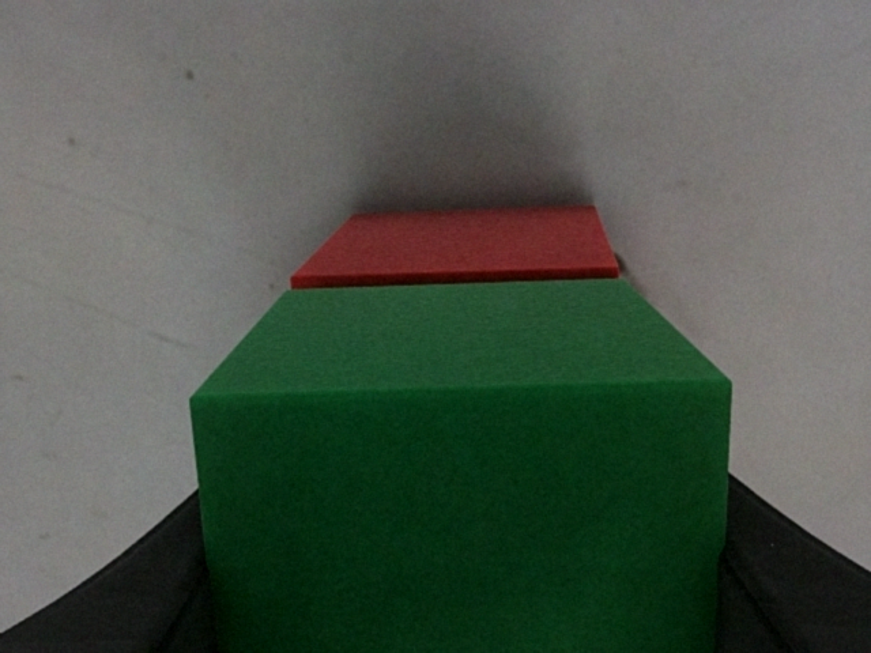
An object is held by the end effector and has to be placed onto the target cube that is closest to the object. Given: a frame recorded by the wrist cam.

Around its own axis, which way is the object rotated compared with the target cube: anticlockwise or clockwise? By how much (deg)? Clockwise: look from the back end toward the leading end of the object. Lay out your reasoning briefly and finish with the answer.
Across its leading end, its midline runs from [297, 448] to [622, 438]
Matched to the target cube, that would run from [297, 450] to [622, 435]
So it's rolled about 1° clockwise
Answer: clockwise, 1°

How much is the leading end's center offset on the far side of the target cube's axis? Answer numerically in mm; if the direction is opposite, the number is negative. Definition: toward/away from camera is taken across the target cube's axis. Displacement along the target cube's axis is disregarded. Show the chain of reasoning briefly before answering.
Leading end at [459, 443], target cube at [458, 423]
Gap along the axis ≈ 5.7 mm
Pushed straight on, it lands at [461, 427]
Its miss has a component of 2.9 px further from the camera
Scale that way ≈ 5.69 px/mm
Offset = 2.9 / 5.69 = 0.5 mm
Answer: 0.5

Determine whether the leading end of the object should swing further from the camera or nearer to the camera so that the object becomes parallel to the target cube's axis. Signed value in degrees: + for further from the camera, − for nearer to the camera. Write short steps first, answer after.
If it were straight, the object would be seen about 26° from end-on
It's seen about 21° from end-on
Its back end leans 26 - 21 = 5° nearer to the camera, so its leading end points further from the camera
Answer: -5

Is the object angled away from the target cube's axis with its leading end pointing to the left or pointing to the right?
left

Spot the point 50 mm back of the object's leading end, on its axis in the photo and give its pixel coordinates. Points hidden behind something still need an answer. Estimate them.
[466, 631]

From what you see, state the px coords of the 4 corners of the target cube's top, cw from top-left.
[287, 275], [621, 266], [618, 561], [319, 558]

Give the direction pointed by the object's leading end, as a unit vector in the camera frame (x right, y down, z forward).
[0.01, -0.24, 0.97]

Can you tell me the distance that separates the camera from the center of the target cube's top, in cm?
14.0 cm

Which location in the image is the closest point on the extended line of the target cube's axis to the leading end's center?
[455, 439]
